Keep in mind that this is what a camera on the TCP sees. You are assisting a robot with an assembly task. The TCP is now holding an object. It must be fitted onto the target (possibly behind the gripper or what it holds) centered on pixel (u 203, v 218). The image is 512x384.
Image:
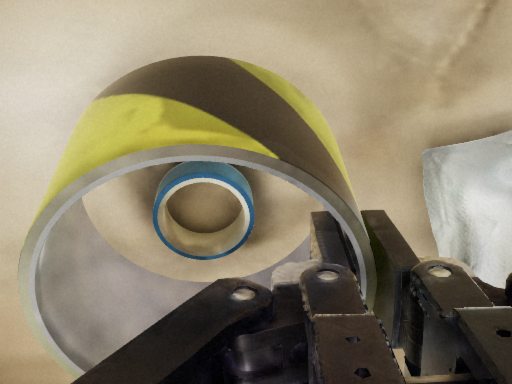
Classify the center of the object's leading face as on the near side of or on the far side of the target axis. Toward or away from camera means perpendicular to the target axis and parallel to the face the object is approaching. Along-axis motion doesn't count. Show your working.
Leading end at (205, 186), target at (203, 218)
Gap along the axis ≈ 7.2 mm
Pushed straight on, it lands at (205, 176)
Its miss has a component of 42.0 px to the near side
Scale that way ≈ 2.62 px/mm
Offset = 42.0 / 2.62 = 16.0 mm
=> near side
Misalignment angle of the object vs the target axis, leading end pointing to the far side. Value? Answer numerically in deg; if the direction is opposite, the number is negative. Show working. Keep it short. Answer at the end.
Leading end at (205, 186)
30 mm back along its center line: (203, 244)
If it were straight, that would be at (202, 239)
The difference has a component of 5.8 px to the far side
At about 3.07 px/mm, that's 5.8 / 3.07 = 1.9 mm
Its rear end leans asin(1.9 / 30) = 4° that way, so its leading end points to the near side
=> -4
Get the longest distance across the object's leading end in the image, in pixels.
277 px
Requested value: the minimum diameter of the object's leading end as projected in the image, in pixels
235 px
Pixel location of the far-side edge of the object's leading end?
(200, 290)
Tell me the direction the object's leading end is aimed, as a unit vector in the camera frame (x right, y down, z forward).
[-0.05, -0.53, 0.84]
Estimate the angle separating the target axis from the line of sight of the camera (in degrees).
31°
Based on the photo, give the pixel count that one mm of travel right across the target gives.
3.0
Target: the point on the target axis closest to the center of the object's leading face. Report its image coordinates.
(203, 229)
